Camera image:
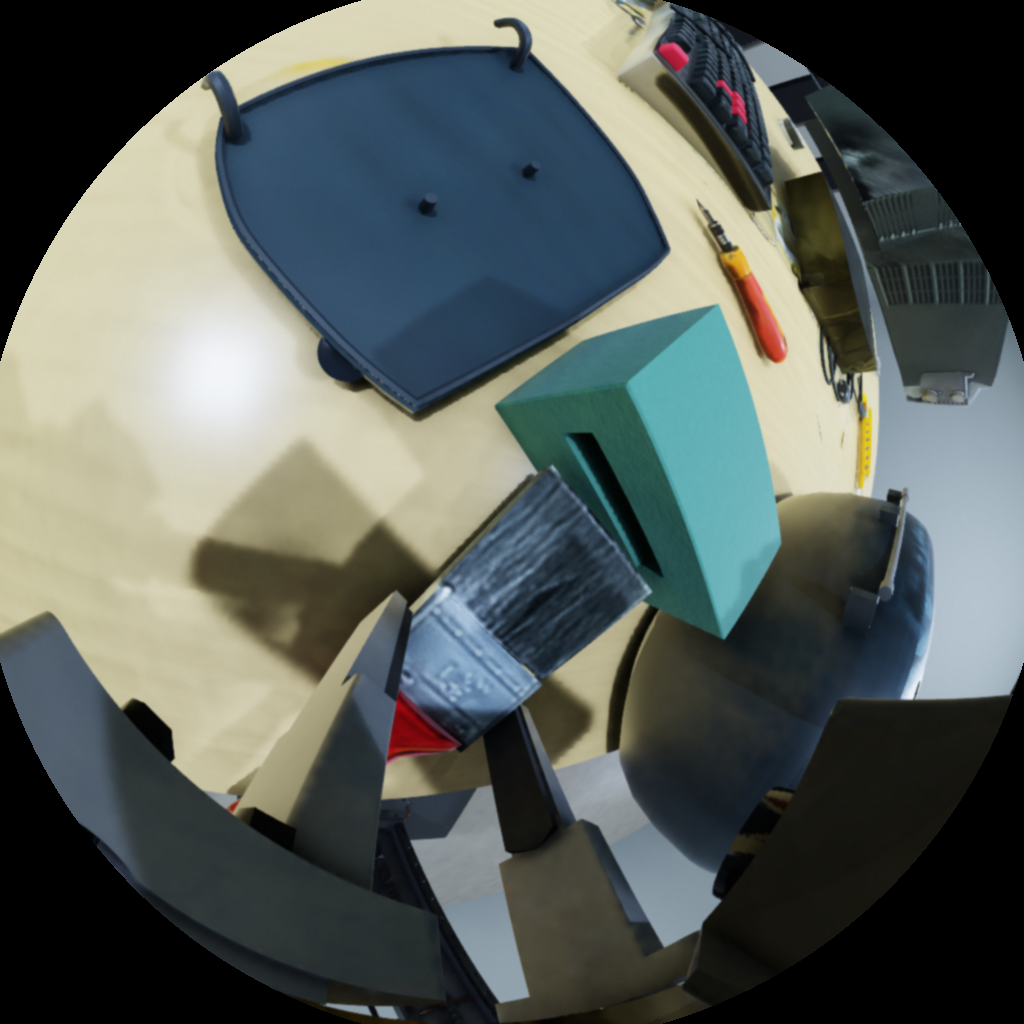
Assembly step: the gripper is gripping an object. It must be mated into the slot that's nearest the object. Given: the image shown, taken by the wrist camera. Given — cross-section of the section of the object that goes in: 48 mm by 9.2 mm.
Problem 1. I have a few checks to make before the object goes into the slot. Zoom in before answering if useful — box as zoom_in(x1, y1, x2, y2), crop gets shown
zoom_in(430, 370, 970, 910)
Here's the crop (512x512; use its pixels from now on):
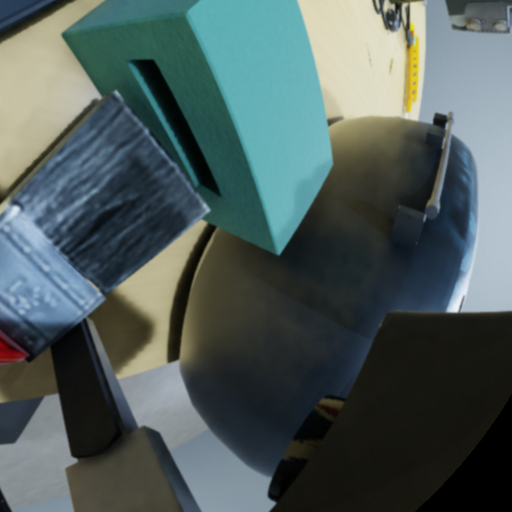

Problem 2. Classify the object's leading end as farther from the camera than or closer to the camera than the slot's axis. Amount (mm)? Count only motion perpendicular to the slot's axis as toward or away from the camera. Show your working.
Leading end at (161, 153), slot at (180, 134)
Gap along the axis ≈ 4.1 mm
Pushed straight in, it lands at (169, 144)
Its miss has a component of 14.0 px farther from the camera
Scale that way ≈ 1.44 px/mm
Offset = 14.0 / 1.44 = 9.7 mm
So: 9.7 mm farther

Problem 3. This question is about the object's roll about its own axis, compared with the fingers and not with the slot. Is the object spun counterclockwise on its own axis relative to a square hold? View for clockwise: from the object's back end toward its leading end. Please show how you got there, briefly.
Across its leading end, its midline runs from (111, 91) to (203, 208)
Square in the fingers, that would run from (113, 90) to (200, 207)
So it's rolled about 4° counterclockwise
So: Yes

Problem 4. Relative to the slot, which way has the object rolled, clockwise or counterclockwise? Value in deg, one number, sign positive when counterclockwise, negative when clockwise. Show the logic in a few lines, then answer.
Across its leading end, its midline runs from (111, 91) to (203, 208)
Matched to the slot, that would run from (123, 90) to (189, 203)
So it's rolled about 18° counterclockwise
So: 18

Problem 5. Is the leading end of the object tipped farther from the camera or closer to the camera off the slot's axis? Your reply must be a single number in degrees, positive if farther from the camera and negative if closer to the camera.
-1

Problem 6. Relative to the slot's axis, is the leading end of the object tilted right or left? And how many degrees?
1 degree right

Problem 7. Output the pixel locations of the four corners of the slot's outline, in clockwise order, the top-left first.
(125, 59), (154, 59), (223, 198), (196, 187)

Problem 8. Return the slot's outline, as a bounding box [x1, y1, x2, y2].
[125, 59, 223, 198]

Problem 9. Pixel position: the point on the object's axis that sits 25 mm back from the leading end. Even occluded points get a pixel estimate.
(102, 212)

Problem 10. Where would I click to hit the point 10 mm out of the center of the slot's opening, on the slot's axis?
(157, 159)

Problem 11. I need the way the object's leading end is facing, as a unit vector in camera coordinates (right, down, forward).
[0.72, -0.66, 0.23]

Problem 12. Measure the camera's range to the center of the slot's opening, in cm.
9.9 cm

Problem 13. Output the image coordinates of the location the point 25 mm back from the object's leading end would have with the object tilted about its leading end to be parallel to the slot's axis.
(103, 213)
